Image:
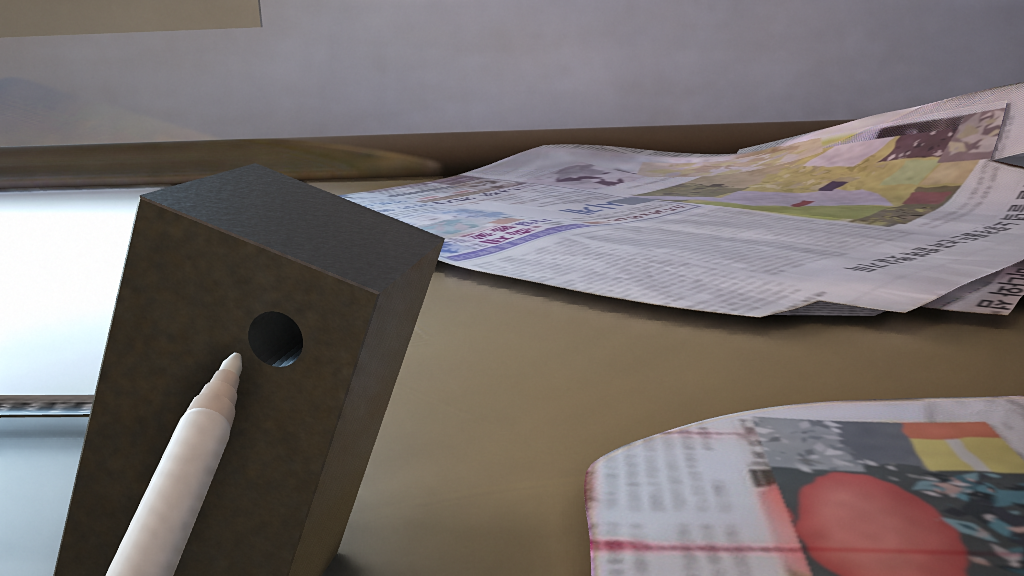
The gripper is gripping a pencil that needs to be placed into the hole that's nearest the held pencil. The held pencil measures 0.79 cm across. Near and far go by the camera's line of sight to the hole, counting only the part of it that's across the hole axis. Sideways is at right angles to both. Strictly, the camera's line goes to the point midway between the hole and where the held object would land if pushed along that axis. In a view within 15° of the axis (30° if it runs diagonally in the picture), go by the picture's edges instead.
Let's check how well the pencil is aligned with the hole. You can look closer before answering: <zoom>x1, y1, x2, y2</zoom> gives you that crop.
<zoom>100, 240, 340, 480</zoom>
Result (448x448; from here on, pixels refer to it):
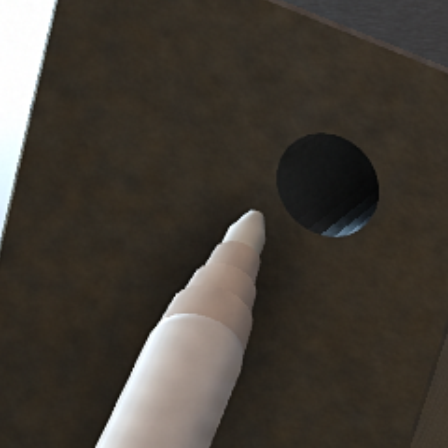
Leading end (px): (256, 214)
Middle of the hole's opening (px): (327, 185)
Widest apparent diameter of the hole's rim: 110 px
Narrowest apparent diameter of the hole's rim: 96 px
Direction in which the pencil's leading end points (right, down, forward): [0.04, -0.59, 0.80]
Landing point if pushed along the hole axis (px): (268, 205)
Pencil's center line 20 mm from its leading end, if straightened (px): (142, 295)

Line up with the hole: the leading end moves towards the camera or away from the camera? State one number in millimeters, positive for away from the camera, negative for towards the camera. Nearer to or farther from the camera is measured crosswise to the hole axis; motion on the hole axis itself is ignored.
-6.3

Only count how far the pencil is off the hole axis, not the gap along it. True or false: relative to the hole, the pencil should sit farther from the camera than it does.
False

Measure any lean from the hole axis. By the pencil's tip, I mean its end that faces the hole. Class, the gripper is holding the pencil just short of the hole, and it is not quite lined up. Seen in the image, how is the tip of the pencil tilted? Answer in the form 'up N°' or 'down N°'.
up 21°

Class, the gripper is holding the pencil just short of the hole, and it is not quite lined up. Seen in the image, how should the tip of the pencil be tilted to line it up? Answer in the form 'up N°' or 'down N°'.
down 21°
